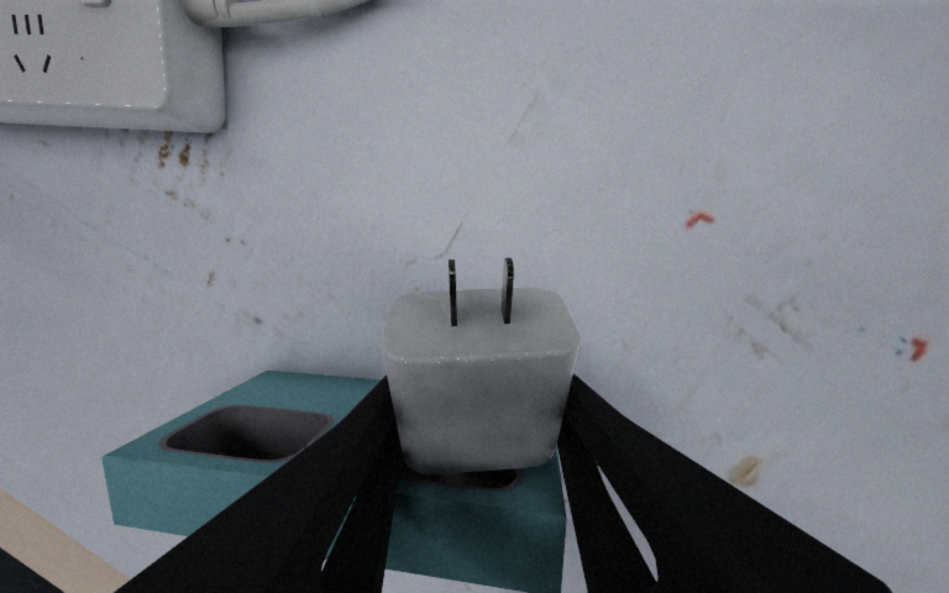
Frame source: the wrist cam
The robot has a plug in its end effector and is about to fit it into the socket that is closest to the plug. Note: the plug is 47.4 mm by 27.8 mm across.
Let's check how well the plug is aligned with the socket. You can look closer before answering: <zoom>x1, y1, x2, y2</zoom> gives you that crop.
<zoom>290, 130, 750, 590</zoom>
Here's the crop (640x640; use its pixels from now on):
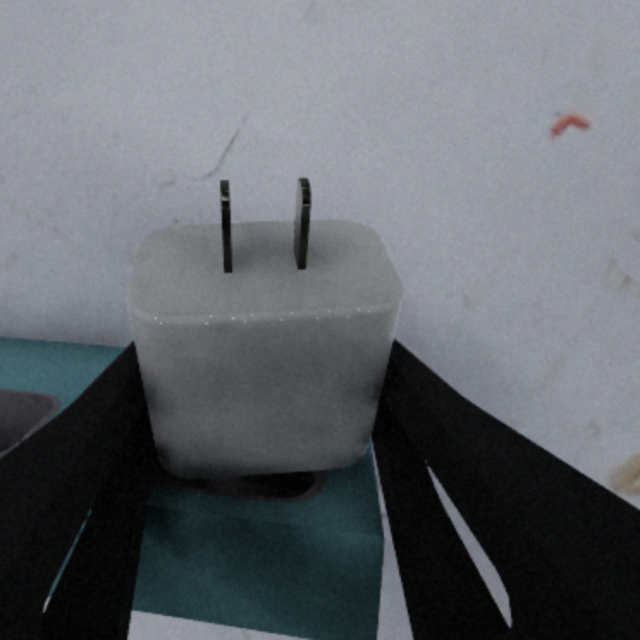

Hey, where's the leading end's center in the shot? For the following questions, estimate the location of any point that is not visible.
[261, 421]

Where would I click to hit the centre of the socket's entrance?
[214, 446]

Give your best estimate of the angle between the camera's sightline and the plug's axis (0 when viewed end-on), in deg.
34°

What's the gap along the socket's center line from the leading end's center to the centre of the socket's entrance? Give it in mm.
7 mm

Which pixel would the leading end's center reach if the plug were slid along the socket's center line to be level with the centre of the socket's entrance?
[260, 448]

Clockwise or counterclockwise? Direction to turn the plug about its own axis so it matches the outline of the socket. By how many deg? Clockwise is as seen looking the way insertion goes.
clockwise, 13°

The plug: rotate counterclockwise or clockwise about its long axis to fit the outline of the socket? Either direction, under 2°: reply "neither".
clockwise

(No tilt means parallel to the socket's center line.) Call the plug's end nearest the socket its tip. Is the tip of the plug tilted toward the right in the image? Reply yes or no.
yes

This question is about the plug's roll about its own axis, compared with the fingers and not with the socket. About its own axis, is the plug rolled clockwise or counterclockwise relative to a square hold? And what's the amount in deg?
counterclockwise, 3°

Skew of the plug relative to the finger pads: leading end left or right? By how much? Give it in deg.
0°

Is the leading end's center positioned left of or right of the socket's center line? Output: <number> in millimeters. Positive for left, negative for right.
-11

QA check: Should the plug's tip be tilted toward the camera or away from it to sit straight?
The tip should be tilted 24° toward the camera.

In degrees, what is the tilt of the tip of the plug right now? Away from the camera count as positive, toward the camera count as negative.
+24°
